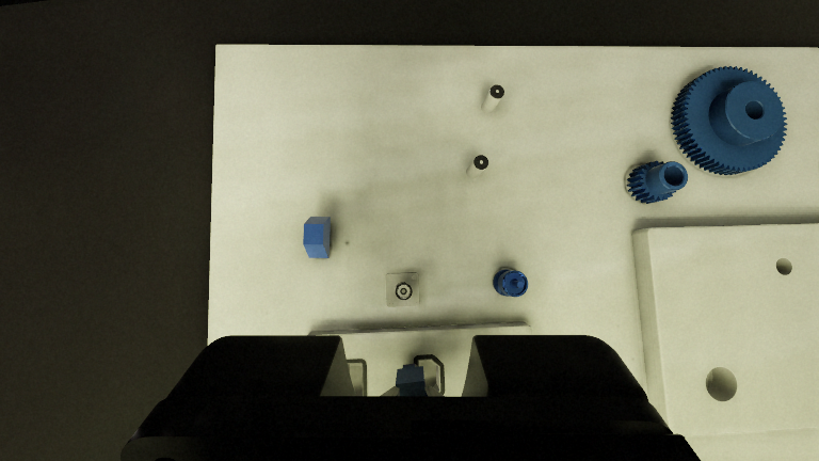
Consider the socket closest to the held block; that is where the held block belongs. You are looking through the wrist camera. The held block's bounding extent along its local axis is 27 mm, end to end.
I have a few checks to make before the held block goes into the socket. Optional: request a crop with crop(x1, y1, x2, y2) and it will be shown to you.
crop(360, 300, 470, 410)
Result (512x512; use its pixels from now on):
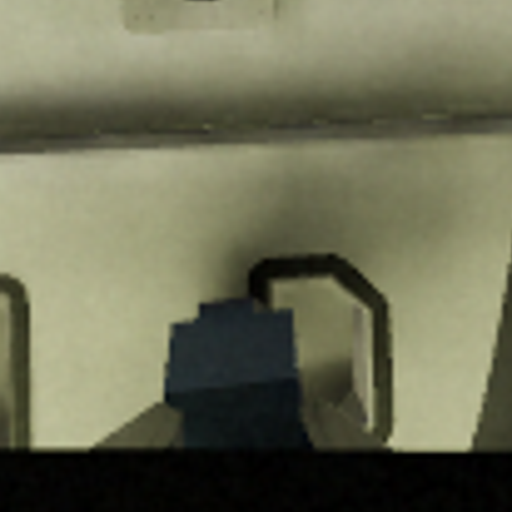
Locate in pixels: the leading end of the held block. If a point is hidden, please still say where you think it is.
(244, 376)
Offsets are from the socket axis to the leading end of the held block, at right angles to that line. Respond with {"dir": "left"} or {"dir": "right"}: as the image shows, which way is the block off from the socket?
{"dir": "left"}
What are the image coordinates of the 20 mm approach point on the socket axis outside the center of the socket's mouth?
(344, 436)
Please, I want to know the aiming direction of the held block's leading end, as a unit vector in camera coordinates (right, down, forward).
[0.01, 0.01, 1.00]
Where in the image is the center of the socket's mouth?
(321, 370)
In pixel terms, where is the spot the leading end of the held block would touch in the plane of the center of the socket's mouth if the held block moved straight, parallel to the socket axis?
(242, 366)
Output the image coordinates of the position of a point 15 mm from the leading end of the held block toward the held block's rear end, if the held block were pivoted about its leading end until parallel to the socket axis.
(255, 425)
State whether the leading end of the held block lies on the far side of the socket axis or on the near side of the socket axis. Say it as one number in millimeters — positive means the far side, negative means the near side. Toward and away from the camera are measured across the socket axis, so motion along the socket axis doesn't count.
-3.0
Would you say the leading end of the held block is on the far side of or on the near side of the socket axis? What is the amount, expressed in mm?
near side, 3.0 mm
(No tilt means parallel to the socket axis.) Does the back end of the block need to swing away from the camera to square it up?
No
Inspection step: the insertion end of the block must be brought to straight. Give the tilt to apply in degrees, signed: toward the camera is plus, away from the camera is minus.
-4.5°
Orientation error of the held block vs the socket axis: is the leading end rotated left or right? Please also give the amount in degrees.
right, 5.5°
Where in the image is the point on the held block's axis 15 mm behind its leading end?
(244, 441)
